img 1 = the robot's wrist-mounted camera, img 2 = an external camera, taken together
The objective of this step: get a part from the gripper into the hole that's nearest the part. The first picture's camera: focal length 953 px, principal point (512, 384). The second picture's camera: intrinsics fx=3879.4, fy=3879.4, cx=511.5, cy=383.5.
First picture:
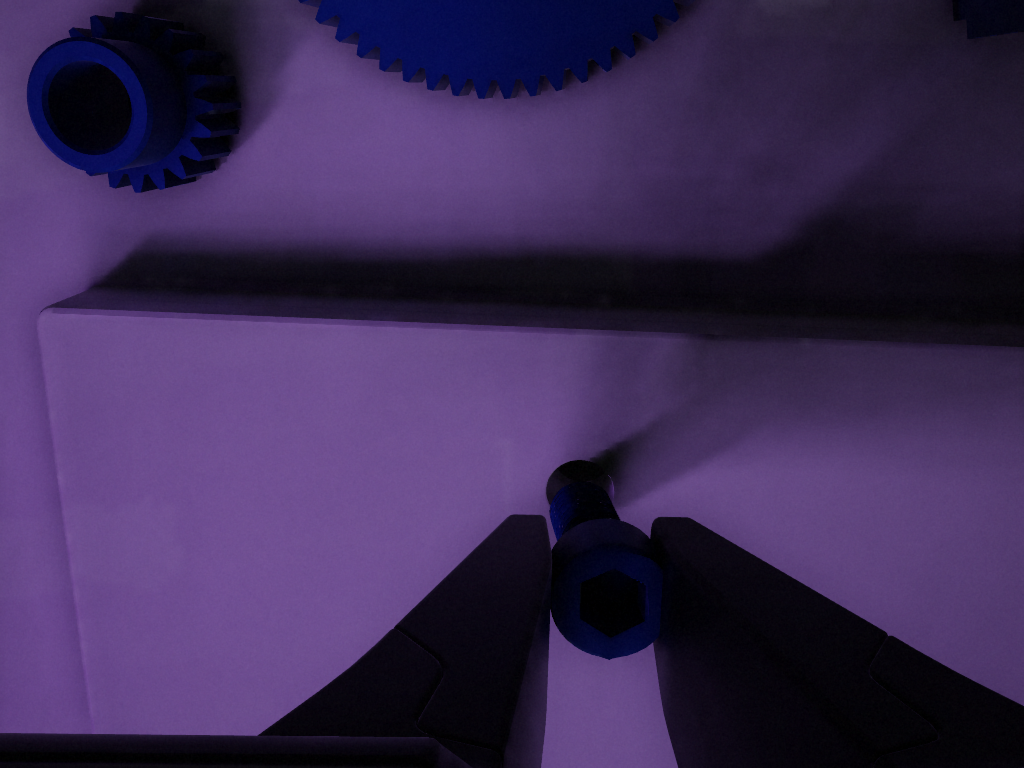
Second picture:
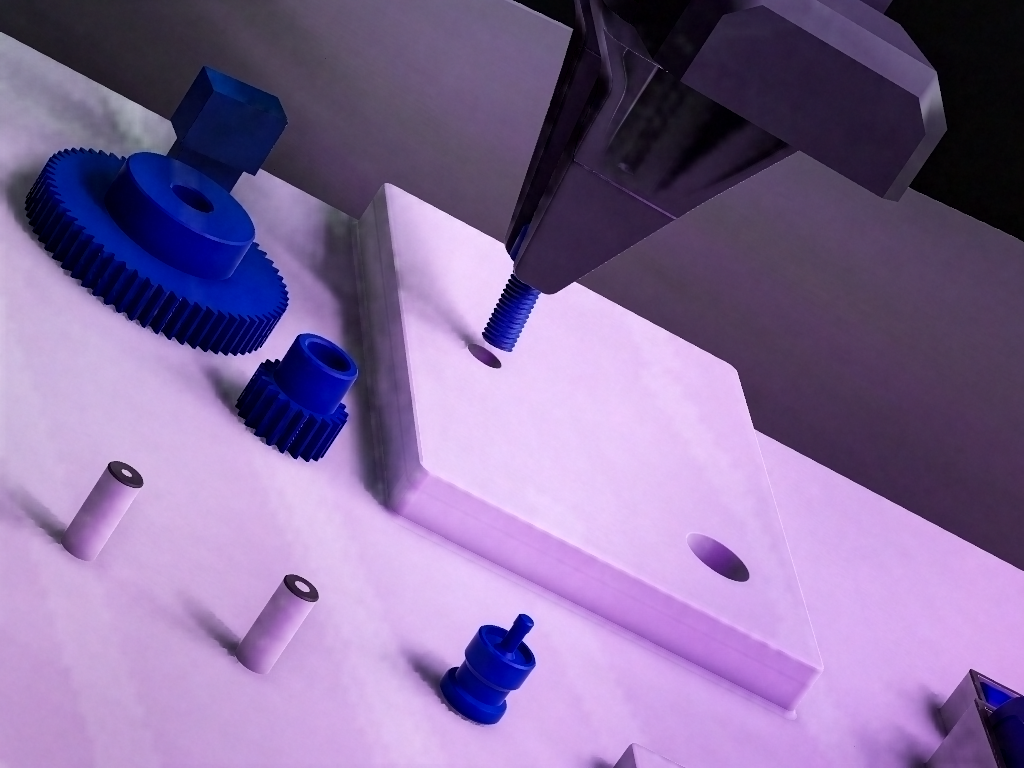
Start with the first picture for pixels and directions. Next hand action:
Tilt the part's tail end 5 degrees left and 5 degrees farther from the camera, pivoting on its leading end. Move the part 0.7 mm closer to the camera. Then guide it straight in.
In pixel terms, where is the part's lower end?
(580, 509)
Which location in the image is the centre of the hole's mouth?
(580, 491)
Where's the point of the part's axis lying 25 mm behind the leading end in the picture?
(598, 589)
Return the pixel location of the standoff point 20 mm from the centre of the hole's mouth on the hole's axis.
(576, 562)
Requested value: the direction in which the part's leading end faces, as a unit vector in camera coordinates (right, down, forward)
[-0.01, -0.21, 0.98]
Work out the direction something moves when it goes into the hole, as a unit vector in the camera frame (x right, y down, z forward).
[0.09, -0.30, 0.95]
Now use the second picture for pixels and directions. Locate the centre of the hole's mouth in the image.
(484, 355)
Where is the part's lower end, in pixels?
(496, 343)
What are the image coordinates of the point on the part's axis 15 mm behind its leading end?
(524, 287)
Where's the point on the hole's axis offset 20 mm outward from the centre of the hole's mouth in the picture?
(530, 288)
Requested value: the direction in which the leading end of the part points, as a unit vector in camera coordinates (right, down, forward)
[-0.44, 0.85, 0.29]
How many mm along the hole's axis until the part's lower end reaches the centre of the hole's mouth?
4.0 mm
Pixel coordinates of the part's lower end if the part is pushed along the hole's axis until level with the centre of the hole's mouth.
(487, 356)
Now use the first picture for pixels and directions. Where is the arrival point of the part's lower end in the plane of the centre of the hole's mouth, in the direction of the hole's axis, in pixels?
(581, 496)
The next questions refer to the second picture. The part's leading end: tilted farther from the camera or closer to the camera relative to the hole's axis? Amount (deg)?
Closer, 3 degrees
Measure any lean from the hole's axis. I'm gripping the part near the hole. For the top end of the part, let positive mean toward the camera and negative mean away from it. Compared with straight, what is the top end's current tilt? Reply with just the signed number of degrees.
-3
